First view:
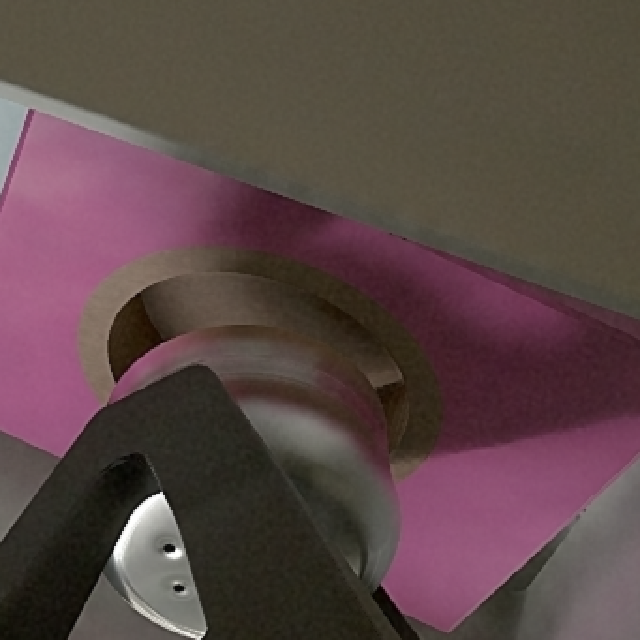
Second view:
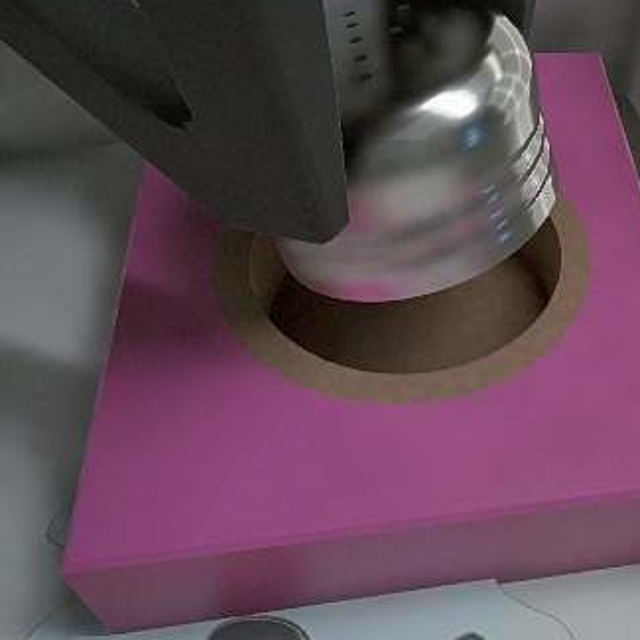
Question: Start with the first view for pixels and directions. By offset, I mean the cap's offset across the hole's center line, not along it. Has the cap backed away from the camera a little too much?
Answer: Yes
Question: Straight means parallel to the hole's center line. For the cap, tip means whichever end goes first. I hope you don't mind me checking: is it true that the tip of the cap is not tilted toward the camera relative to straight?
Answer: Yes
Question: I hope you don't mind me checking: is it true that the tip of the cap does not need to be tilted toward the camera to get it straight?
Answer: No
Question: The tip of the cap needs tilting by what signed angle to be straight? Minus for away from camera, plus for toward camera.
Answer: +14°
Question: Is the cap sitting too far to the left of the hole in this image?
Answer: No
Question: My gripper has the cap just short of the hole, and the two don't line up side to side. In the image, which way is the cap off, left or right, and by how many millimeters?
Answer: Right, 1 mm
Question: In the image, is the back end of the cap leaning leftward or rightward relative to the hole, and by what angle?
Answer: Rightward, 12°
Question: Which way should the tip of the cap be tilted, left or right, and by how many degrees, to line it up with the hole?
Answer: Right, 12 degrees
